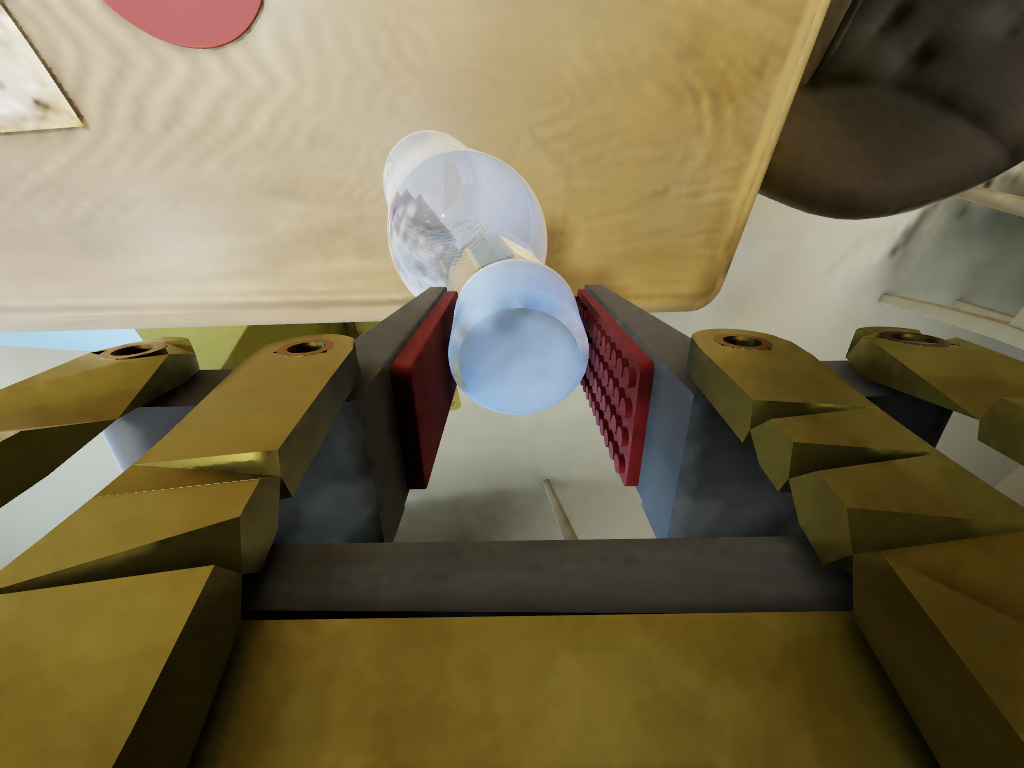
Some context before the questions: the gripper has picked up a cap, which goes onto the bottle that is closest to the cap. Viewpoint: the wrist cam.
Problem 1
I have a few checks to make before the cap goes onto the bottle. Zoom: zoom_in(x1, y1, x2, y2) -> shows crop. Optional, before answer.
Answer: zoom_in(450, 160, 670, 380)
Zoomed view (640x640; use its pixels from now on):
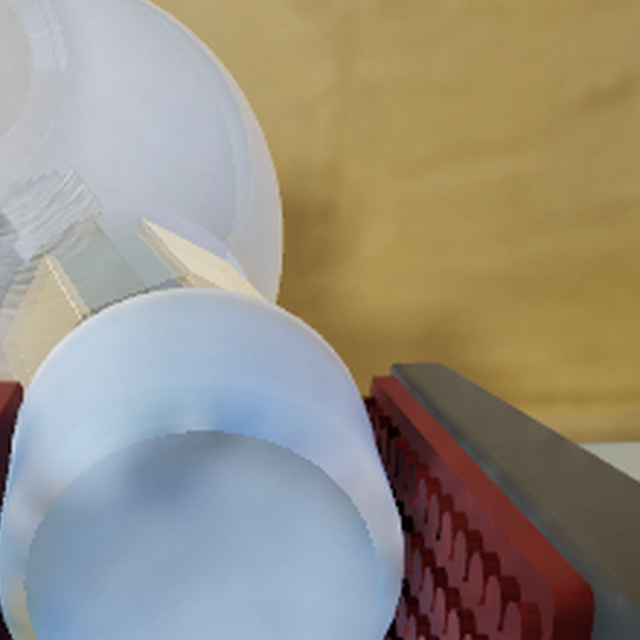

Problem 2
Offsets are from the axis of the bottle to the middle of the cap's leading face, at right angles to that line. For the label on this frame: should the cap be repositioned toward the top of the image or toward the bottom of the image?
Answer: Top

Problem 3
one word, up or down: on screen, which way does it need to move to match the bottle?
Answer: up

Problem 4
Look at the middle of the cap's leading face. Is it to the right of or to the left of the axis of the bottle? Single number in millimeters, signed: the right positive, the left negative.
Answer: 0.1

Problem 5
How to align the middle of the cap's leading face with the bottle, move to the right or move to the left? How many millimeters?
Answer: left, 0.1 mm

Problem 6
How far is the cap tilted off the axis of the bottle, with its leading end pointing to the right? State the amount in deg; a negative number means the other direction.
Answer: 13

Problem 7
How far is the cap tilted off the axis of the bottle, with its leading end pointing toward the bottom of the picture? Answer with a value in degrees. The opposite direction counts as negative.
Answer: -1
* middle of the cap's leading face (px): [191, 459]
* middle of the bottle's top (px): [175, 417]
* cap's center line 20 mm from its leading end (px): [200, 576]
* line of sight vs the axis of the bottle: 27°
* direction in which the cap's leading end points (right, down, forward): [-0.02, -0.58, 0.81]
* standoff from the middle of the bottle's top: 5.4 mm
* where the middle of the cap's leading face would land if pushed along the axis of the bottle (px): [176, 435]
